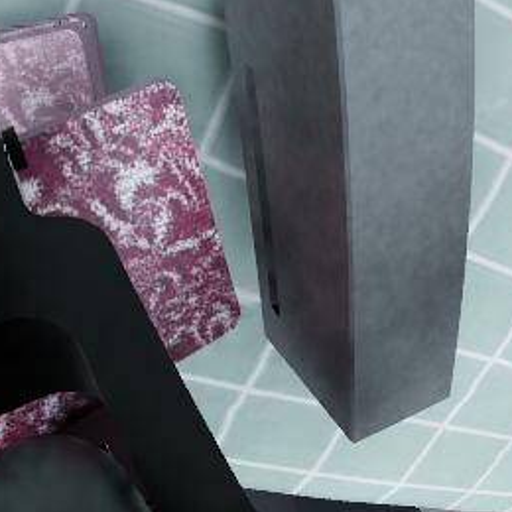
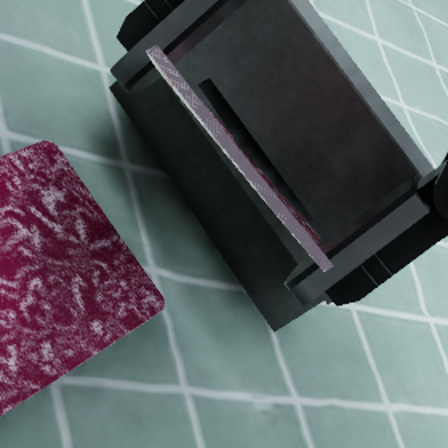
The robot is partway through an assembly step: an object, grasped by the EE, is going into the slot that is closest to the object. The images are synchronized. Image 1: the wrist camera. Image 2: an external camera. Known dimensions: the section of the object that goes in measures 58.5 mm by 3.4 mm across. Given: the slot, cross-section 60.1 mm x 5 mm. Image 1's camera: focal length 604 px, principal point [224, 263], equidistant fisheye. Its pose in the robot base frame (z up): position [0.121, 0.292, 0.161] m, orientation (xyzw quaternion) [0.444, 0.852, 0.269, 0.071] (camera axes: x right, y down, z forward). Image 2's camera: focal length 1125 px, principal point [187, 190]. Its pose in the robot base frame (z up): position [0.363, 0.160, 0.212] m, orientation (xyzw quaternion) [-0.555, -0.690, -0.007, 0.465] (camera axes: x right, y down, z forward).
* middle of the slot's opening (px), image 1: [263, 200]
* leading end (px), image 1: [210, 206]
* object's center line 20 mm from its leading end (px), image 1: [128, 250]
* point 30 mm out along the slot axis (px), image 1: [129, 240]
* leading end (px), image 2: [247, 160]
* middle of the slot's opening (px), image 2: [262, 164]
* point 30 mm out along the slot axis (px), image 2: [232, 174]
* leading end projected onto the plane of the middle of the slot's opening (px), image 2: [258, 156]
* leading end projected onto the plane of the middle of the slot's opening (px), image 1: [263, 191]
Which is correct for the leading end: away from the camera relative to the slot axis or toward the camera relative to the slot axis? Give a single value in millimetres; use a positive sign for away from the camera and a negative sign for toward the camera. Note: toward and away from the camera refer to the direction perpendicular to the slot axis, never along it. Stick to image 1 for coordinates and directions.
-1.5
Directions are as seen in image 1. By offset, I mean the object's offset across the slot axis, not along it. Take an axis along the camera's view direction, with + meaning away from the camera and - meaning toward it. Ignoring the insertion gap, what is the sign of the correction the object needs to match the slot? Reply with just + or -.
+
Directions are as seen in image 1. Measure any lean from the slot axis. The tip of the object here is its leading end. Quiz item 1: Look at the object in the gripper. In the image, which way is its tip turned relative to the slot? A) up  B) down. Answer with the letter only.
A
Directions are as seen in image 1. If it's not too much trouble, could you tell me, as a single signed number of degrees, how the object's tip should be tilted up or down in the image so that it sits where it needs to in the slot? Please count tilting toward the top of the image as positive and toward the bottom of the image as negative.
-11°
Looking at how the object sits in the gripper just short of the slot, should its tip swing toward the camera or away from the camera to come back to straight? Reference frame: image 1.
Its tip should swing 12° toward the camera.
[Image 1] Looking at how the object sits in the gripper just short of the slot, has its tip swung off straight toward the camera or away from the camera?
Its tip has swung 12° away from the camera.
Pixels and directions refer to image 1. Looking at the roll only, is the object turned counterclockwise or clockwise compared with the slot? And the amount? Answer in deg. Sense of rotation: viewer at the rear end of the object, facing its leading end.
counterclockwise, 4°
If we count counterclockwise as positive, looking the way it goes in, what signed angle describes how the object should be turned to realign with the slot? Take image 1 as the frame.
-4°
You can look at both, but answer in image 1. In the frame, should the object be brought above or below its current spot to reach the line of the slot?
Below
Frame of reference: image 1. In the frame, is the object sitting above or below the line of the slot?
Above
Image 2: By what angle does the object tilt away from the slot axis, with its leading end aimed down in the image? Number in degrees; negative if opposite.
0
